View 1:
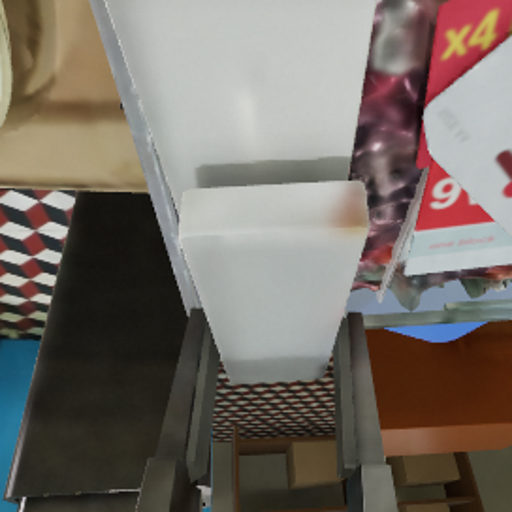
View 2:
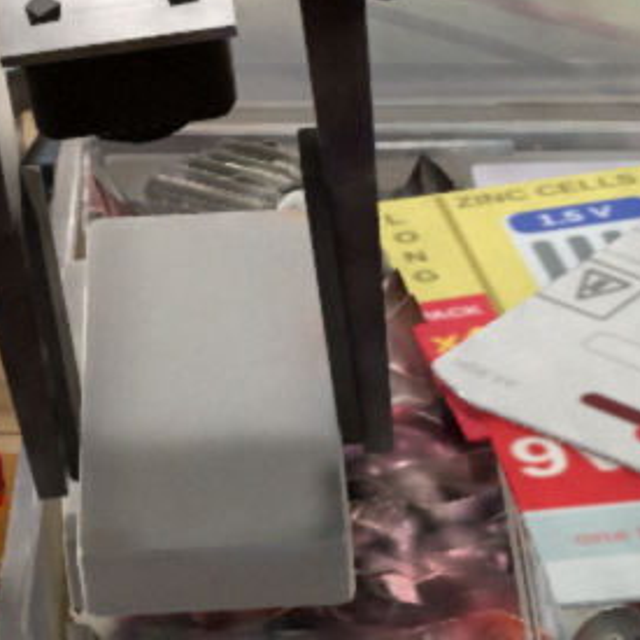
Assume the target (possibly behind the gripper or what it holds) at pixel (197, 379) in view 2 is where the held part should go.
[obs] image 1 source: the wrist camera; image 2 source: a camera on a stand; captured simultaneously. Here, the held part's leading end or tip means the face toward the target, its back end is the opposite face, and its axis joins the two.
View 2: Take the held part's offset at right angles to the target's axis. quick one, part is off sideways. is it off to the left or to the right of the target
to the right
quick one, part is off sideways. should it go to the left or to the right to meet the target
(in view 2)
to the left
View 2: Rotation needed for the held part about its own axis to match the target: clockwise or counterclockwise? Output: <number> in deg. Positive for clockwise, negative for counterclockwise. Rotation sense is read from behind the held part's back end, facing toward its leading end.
-1.2
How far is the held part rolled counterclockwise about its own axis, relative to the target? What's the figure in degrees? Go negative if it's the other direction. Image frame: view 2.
-1.2
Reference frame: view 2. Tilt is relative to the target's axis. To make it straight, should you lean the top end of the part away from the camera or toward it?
away
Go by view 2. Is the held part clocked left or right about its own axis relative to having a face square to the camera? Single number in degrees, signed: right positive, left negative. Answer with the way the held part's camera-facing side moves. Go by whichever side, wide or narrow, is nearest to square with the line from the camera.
-0.7
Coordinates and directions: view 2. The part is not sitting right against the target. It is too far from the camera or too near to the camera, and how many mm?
Too near to the camera, by 30 mm.
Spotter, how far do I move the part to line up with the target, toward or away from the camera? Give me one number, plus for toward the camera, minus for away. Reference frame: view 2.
-30 mm
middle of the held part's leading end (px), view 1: [276, 299]
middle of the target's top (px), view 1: [260, 190]
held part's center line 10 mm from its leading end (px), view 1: [278, 330]
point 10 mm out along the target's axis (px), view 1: [262, 222]
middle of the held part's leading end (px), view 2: [214, 427]
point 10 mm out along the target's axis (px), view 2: [194, 321]
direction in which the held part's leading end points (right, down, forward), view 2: [0.04, 0.86, 0.51]
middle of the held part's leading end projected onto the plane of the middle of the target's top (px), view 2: [217, 486]
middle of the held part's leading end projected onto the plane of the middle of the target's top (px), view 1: [273, 271]
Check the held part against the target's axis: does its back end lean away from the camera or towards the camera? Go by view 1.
away
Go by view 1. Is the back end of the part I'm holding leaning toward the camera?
No.
